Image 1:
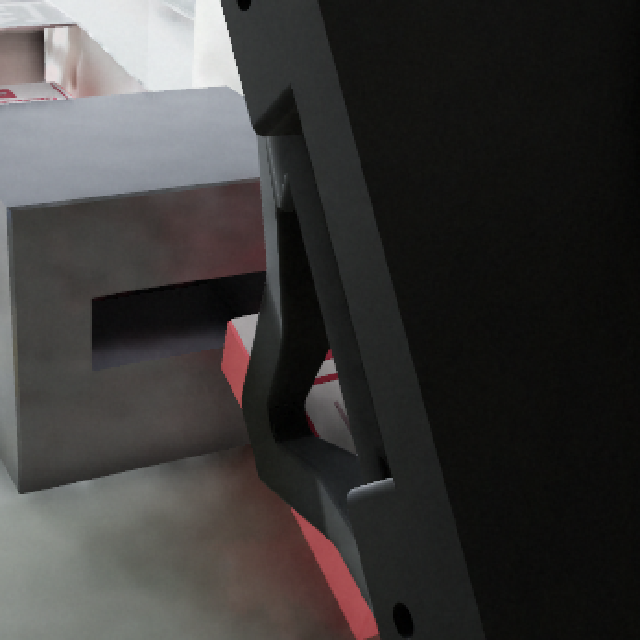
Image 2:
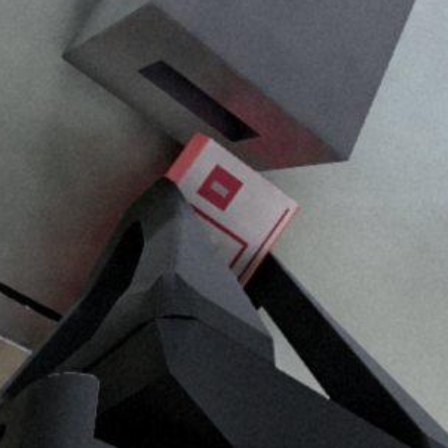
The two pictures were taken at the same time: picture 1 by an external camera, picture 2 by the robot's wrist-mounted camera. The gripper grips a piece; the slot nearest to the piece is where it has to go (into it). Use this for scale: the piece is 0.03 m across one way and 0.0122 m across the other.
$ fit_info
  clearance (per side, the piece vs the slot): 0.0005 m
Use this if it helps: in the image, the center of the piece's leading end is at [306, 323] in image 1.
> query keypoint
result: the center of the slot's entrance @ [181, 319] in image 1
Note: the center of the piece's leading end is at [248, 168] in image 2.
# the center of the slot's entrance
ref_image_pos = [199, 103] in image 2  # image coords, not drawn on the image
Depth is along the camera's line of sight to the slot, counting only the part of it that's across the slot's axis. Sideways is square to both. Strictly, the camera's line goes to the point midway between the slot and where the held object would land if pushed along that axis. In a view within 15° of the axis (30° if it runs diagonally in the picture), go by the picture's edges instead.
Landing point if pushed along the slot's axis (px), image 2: [257, 151]
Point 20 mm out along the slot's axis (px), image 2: [163, 175]
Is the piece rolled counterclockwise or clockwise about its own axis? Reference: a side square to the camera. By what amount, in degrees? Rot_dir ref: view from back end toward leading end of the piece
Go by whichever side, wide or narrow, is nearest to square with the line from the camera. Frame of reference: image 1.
Clockwise, 27 degrees
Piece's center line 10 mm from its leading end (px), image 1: [331, 367]
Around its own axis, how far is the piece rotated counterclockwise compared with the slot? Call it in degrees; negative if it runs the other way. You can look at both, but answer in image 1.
+7
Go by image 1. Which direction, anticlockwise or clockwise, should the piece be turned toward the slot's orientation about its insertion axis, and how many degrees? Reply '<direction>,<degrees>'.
clockwise,7
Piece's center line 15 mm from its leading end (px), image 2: [214, 217]
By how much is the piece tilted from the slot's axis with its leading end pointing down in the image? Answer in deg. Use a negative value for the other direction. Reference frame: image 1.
-14
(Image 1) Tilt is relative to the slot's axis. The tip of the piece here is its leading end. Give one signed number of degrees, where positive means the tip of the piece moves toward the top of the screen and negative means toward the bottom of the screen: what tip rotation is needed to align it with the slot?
-14
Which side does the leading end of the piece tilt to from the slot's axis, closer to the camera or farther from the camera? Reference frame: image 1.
Closer
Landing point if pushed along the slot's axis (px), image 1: [291, 310]
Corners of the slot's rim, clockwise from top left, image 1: [91, 296], [269, 269], [263, 339], [92, 371]
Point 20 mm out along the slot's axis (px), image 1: [235, 377]
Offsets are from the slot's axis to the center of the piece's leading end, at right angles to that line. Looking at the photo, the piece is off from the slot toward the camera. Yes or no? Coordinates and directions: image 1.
No
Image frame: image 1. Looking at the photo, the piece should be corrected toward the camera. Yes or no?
Yes
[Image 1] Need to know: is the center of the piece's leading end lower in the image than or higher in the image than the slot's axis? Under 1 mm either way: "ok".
Higher
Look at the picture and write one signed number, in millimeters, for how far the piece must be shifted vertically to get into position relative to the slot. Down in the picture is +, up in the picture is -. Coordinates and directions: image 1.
+13.9 mm
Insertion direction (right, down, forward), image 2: [0.41, -0.86, 0.30]
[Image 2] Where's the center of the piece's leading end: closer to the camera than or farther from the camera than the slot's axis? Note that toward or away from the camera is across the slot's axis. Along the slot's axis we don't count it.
Farther
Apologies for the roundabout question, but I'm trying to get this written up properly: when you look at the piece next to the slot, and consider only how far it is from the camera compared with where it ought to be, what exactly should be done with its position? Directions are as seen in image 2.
Move it closer to the camera
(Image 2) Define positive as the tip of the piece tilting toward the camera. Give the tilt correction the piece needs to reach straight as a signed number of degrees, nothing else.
-18
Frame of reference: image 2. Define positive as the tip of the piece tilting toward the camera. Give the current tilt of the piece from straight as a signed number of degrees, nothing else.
18
